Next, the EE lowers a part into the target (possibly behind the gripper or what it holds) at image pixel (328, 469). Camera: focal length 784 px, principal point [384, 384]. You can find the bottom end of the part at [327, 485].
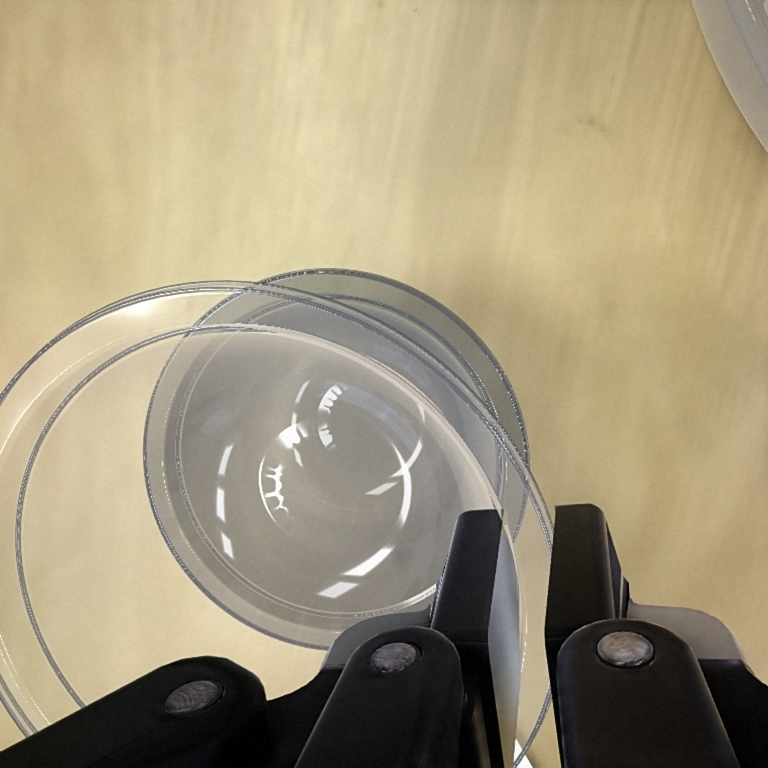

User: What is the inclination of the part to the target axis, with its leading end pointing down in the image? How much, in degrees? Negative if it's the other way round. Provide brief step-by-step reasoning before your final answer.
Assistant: Leading end at [327, 485]
50 mm back along its center line: [245, 593]
If it were straight, that would be at [259, 579]
The difference has a component of 15.5 px down in the image
At about 6.06 px/mm, that's 15.5 / 6.06 = 2.6 mm
Its rear end leans asin(2.6 / 50) = 3° that way, so its leading end points up in the image
Answer: -3
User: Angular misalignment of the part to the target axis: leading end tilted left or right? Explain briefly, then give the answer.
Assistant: Leading end at [327, 485]
50 mm back along its center line: [245, 593]
If it were straight, that would be at [259, 579]
The difference has a component of 14.7 px left
At about 6.22 px/mm, that's 14.7 / 6.22 = 2.4 mm
Its rear end leans asin(2.4 / 50) = 3° that way, so its leading end points right
Answer: right
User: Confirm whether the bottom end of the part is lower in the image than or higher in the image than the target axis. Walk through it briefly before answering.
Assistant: Leading end at [327, 485], target at [328, 469]
Gap along the axis ≈ 21.4 mm
Pushed straight in, it lands at [346, 459]
Its miss has a component of 10.1 px up in the image
Scale that way ≈ 3.96 px/mm
Offset = 10.1 / 3.96 = 2.6 mm
Answer: higher
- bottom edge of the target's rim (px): [330, 632]
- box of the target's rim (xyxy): [162, 294, 504, 630]
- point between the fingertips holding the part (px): [526, 566]
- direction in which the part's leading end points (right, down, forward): [0.19, -0.21, 0.96]
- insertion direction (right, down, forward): [0.14, -0.16, 0.98]
